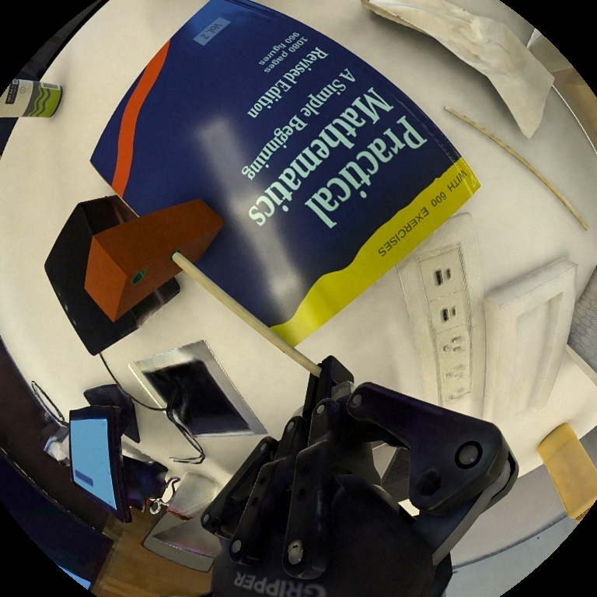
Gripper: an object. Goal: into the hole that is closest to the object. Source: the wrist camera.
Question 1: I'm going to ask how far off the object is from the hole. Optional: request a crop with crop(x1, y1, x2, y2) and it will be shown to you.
crop(130, 230, 230, 330)
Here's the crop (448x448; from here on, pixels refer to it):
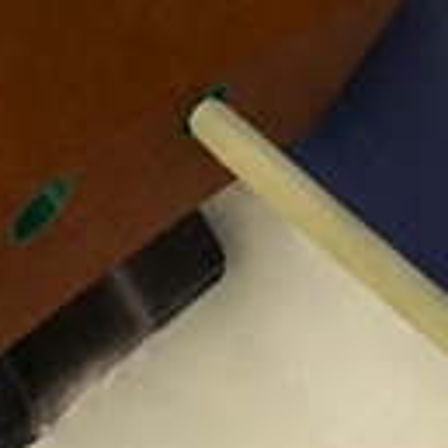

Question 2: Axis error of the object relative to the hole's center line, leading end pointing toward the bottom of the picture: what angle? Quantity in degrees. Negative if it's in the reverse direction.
3

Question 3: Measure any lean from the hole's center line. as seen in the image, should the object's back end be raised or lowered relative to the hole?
it should be lowered.

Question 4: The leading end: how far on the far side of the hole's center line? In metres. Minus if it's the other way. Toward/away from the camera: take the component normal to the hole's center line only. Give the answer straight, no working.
-0.0087

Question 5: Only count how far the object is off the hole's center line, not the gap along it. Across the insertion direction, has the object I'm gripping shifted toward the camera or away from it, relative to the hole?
It has shifted toward the camera.

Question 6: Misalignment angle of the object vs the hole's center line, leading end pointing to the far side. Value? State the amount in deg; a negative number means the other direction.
-3
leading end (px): (199, 110)
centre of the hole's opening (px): (202, 111)
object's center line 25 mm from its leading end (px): (378, 267)
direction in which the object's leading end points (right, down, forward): [-0.73, -0.64, -0.26]
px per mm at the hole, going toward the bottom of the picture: 9.1
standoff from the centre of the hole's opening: 0.0023 m
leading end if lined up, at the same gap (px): (216, 124)
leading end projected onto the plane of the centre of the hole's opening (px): (184, 96)
